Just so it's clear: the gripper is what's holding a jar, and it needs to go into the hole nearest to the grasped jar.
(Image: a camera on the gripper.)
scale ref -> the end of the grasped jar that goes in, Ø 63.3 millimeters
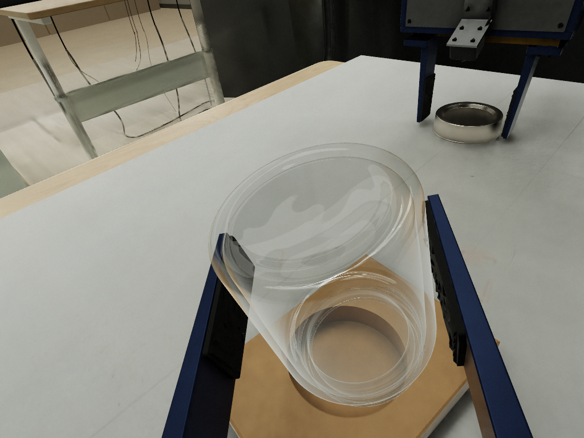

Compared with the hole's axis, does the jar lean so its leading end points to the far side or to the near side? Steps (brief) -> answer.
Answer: Leading end at [361, 345]
50 mm back along its center line: [340, 290]
If it were straight, that would be at [362, 282]
The difference has a component of 7.1 px to the near side
At about 1.8 px/mm, that's 7.1 / 1.8 = 3.9 mm
Its tail end leans asin(3.9 / 50) = 4° that way, so its leading end points to the far side
=> far side
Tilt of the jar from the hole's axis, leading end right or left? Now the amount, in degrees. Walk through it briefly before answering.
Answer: Leading end at [361, 345]
50 mm back along its center line: [340, 290]
If it were straight, that would be at [362, 282]
The difference has a component of 21.9 px left
At about 2.33 px/mm, that's 21.9 / 2.33 = 9.4 mm
Its tail end leans asin(9.4 / 50) = 11° that way, so its leading end points right
=> right, 11°
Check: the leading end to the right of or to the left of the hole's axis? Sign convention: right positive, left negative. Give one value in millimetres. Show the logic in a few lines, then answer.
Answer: Leading end at [361, 345], hole at [345, 354]
Gap along the axis ≈ 12.4 mm
Pushed straight in, it lands at [361, 357]
Its miss has a component of 16.1 px right
Scale that way ≈ 1.85 px/mm
Offset = 16.1 / 1.85 = 8.7 mm
=> 8.7
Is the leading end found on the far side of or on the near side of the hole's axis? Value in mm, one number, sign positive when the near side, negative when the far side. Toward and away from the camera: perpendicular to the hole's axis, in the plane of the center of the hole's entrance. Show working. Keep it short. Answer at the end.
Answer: Leading end at [361, 345], hole at [345, 354]
Gap along the axis ≈ 12.4 mm
Pushed straight in, it lands at [361, 357]
Its miss has a component of 2.7 px to the near side
Scale that way ≈ 1.69 px/mm
Offset = 2.7 / 1.69 = 1.6 mm
=> 1.6
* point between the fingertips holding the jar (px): [327, 237]
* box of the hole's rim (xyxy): [287, 305, 407, 417]
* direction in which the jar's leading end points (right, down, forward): [0.31, 0.70, 0.64]
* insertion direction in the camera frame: [0.12, 0.77, 0.62]
